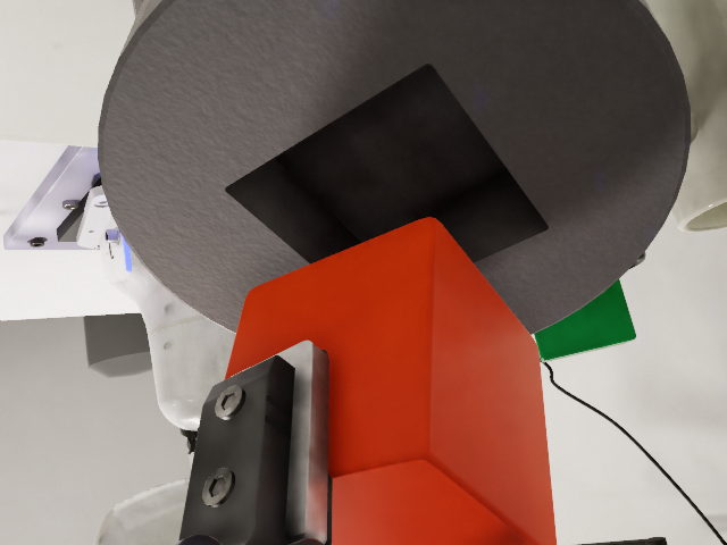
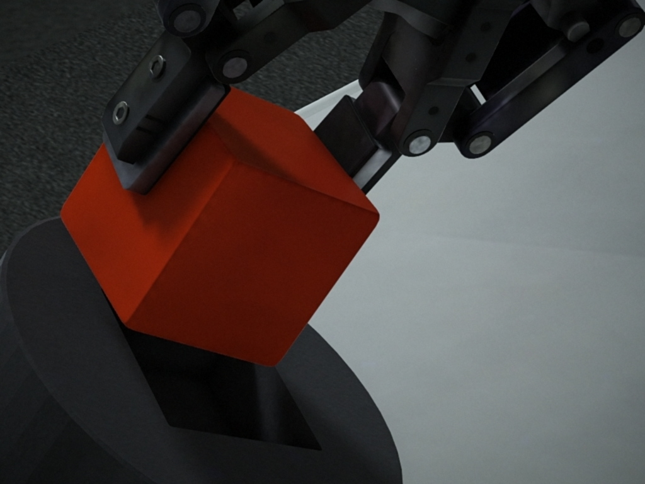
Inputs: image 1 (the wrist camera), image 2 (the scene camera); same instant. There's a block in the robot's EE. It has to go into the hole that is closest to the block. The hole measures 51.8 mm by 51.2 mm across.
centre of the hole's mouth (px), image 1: (391, 209)
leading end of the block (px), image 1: (395, 316)
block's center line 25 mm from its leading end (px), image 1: (389, 413)
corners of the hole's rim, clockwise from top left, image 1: (222, 189), (429, 61), (550, 228), (366, 311)
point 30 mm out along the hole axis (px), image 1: (397, 319)
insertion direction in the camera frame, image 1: [-0.01, -0.75, 0.66]
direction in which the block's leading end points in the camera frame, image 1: [0.08, -0.76, 0.65]
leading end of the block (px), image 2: (166, 291)
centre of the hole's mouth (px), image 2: (211, 369)
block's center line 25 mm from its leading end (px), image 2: (217, 215)
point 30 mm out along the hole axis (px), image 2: (274, 286)
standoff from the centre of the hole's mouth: 12.6 mm
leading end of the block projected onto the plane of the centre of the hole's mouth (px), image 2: (140, 327)
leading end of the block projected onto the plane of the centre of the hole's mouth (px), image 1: (393, 275)
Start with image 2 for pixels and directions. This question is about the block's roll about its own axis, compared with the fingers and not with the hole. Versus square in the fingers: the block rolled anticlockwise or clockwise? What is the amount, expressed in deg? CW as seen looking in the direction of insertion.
0°
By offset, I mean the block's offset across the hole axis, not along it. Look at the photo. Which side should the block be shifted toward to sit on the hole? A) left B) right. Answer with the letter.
B
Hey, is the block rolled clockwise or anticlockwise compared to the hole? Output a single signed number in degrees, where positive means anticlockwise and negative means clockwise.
-1
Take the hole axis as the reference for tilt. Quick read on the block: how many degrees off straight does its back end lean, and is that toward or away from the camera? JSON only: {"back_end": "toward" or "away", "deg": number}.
{"back_end": "away", "deg": 5}
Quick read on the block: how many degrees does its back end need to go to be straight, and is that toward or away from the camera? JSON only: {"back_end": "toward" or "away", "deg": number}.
{"back_end": "toward", "deg": 5}
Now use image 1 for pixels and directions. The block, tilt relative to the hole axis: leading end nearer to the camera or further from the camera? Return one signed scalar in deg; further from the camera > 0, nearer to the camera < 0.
0
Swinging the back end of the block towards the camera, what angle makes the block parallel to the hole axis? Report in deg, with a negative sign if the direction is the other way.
0
